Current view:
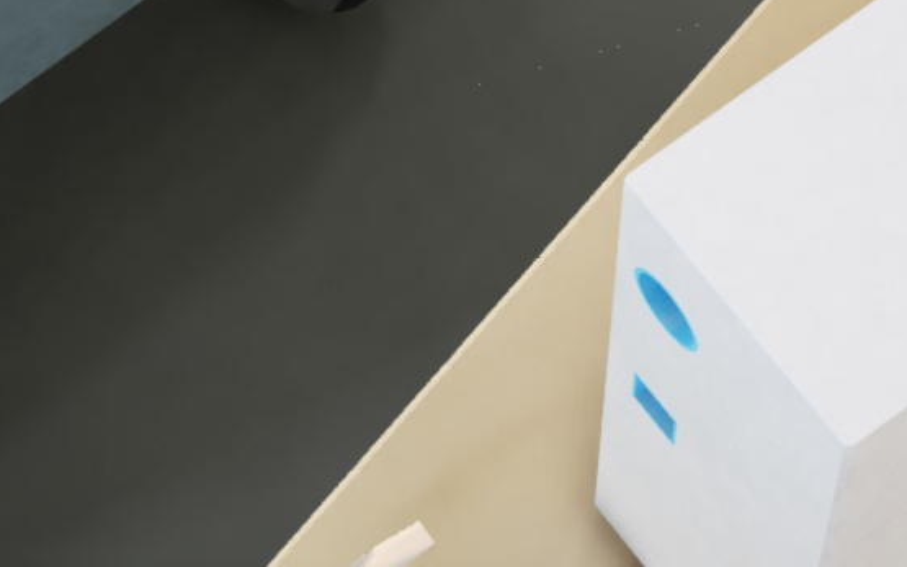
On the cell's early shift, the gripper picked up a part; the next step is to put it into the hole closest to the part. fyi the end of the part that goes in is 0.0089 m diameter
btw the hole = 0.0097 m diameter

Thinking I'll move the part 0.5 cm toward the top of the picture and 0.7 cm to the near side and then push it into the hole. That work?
Not yet. Tilt the part's rear end 3 degrees toward the bottom of the picture and 7 degrees to the far side, pivoting on its leading end. Then make that move, and slide it straight in.
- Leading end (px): (426, 533)
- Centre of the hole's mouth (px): (665, 309)
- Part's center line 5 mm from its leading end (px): (389, 557)
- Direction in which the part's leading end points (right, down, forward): [0.80, -0.48, 0.35]
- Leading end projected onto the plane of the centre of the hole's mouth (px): (677, 353)
